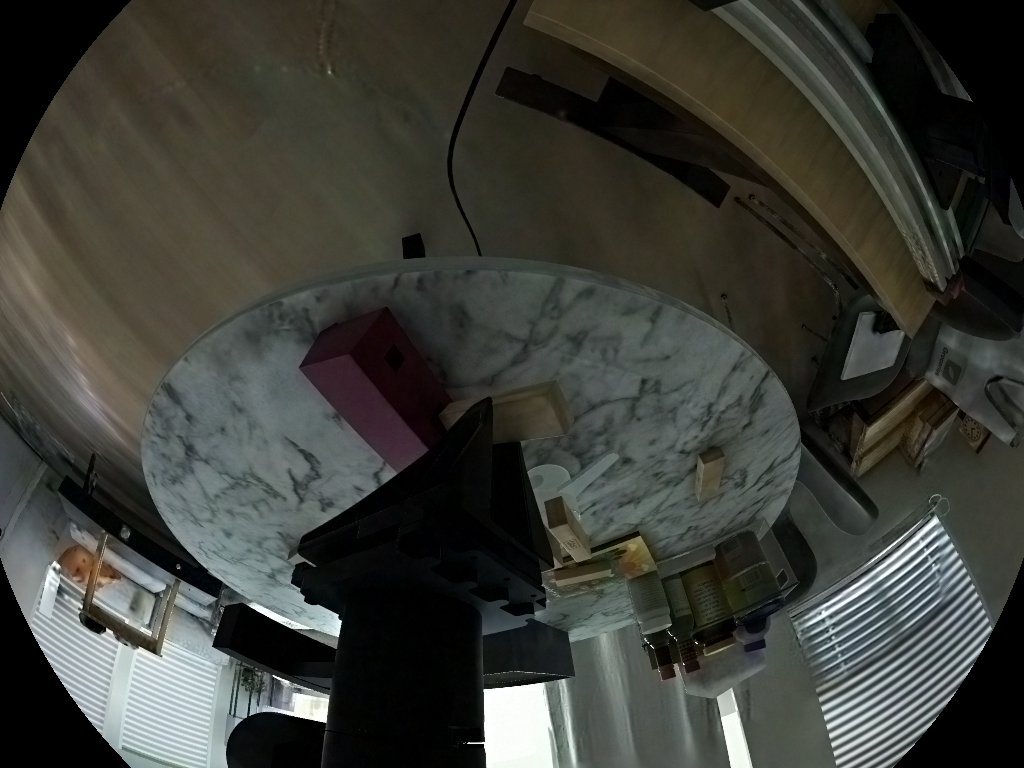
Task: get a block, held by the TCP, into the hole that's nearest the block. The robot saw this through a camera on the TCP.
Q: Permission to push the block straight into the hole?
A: Not yet. Tilt the block's tail end 4.2° toward the bottom of the picture and 9.0° away from the viewer, pivoting on its leading end. Twist it 14.9° anticlockwise, as seen from its tail end. Then push it straight in.
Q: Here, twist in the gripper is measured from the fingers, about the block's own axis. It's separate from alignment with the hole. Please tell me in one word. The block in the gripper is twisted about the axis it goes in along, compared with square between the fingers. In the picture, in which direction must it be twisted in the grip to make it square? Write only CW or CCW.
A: CCW
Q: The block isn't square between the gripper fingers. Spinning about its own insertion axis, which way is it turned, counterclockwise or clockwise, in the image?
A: clockwise
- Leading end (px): [453, 425]
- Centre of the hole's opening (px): [446, 425]
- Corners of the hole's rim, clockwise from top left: [440, 401], [460, 428], [452, 448], [429, 421]
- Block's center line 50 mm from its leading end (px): [519, 414]
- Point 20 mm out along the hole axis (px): [472, 424]
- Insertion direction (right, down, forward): [-0.88, 0.10, 0.46]
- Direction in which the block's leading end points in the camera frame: [-0.79, 0.18, 0.58]
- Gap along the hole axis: 5.8 mm
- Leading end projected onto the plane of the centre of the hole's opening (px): [446, 425]
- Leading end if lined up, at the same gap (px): [453, 425]
